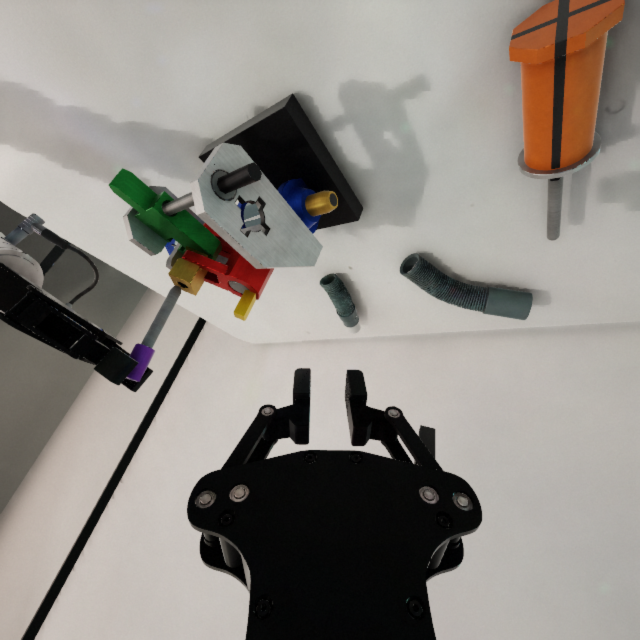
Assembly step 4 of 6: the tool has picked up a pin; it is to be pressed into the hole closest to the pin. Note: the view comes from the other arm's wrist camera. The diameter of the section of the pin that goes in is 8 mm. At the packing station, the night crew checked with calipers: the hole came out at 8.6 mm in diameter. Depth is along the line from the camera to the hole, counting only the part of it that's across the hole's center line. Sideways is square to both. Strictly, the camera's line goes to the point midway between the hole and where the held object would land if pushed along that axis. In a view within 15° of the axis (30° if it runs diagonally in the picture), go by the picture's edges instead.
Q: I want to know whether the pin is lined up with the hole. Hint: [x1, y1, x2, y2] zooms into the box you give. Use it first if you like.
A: [140, 230, 240, 330]
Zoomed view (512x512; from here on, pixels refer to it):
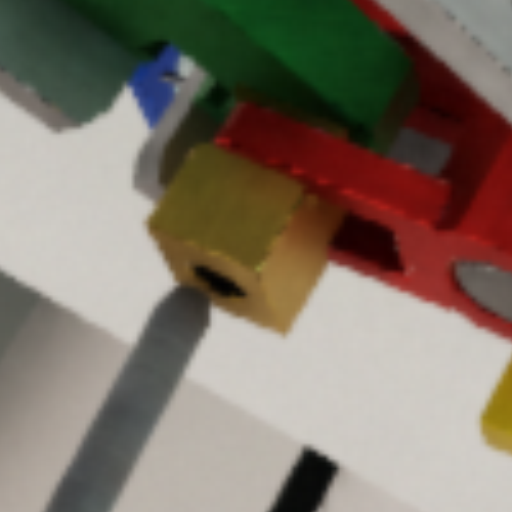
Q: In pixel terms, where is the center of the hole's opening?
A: (217, 282)
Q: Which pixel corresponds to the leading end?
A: (195, 291)
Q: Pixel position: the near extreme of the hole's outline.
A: (222, 275)
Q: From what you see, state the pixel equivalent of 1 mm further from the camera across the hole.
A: 2.0
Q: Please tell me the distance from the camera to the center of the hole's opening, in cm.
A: 27.8 cm
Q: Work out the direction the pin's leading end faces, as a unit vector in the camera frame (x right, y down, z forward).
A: [0.27, -0.88, 0.40]
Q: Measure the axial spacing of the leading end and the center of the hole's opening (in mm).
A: 2.9 mm
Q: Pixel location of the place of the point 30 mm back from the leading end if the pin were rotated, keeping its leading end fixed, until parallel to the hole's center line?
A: (92, 460)
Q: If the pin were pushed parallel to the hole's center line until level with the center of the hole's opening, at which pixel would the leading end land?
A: (204, 276)
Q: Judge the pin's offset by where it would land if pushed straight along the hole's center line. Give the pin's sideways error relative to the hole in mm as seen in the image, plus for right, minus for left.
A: -2.0 mm
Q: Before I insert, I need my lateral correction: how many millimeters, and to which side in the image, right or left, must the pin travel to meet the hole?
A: 2.0 mm, right
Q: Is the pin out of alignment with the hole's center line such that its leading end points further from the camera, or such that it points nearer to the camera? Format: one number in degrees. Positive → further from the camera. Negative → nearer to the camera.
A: 2
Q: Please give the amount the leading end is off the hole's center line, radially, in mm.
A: 2.1 mm
